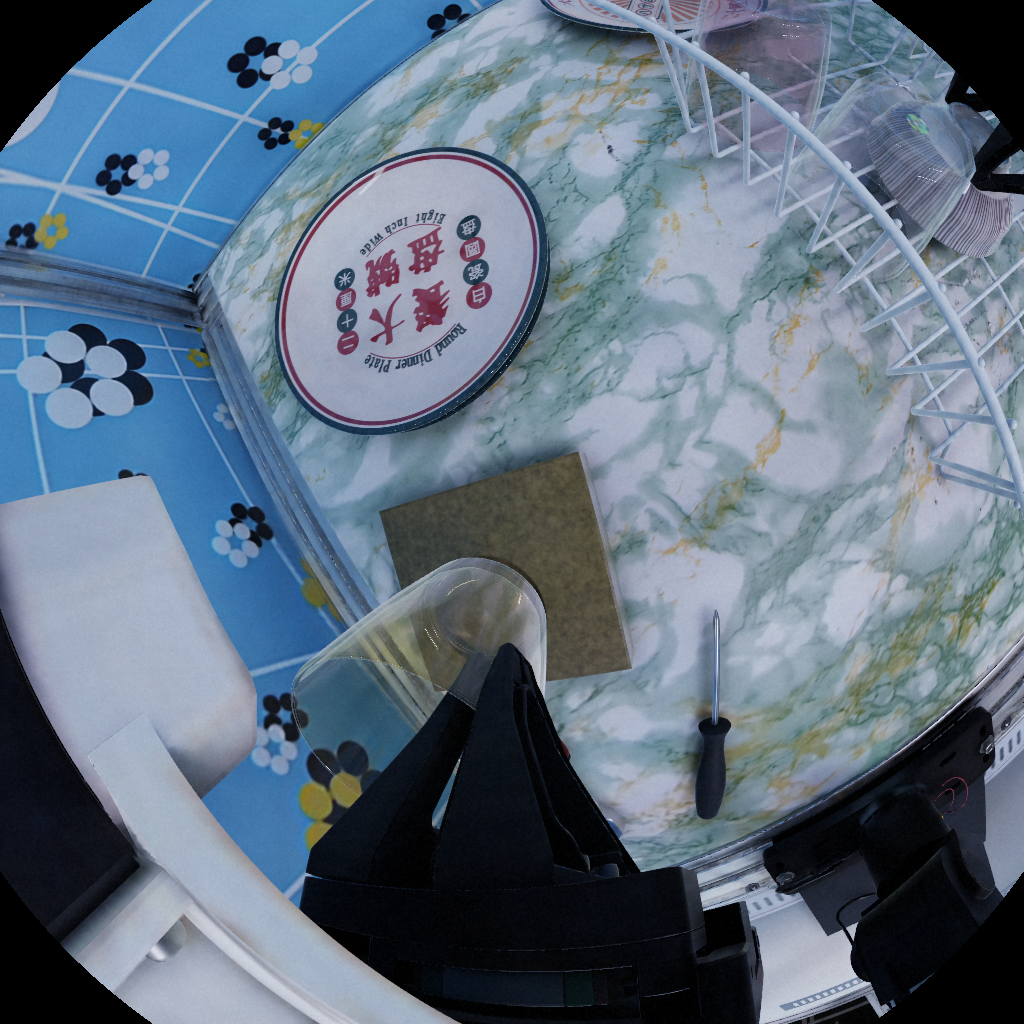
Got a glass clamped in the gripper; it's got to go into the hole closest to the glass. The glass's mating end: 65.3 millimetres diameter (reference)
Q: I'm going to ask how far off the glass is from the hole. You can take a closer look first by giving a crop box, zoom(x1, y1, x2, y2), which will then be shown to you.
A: zoom(290, 460, 690, 860)
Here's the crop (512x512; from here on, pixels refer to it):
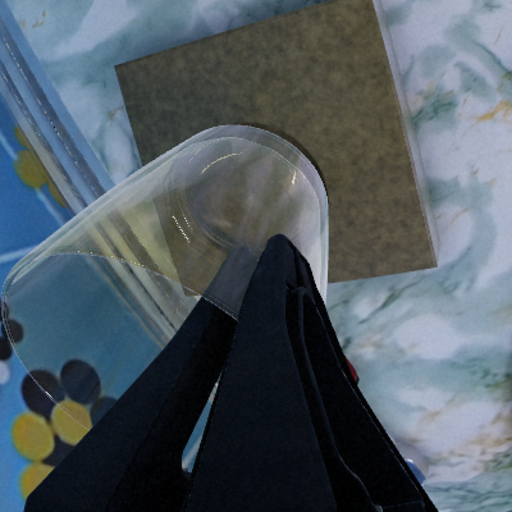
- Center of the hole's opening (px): [253, 197]
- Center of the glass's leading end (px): [246, 197]
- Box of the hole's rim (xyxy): [185, 122, 328, 265]
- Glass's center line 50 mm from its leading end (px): [199, 282]
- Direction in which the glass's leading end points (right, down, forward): [0.22, -0.30, 0.93]
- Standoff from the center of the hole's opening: 31.2 mm
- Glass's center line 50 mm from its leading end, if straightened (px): [184, 252]
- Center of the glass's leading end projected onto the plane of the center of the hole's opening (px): [273, 174]

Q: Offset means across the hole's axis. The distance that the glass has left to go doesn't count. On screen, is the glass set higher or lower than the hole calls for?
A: higher

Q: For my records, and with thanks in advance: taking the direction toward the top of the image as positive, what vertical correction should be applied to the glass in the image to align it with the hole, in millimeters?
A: -11.6 mm

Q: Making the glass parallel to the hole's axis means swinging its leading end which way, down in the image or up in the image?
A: Down

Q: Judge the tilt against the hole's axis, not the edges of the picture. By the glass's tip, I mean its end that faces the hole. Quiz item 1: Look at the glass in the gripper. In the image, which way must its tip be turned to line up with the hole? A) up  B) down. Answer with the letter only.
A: B

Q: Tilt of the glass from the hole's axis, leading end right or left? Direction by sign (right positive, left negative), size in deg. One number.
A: -4

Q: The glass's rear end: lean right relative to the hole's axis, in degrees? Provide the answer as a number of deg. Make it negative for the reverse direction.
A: +4

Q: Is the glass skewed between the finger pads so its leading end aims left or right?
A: Right
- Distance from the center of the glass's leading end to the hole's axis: 14.9 mm
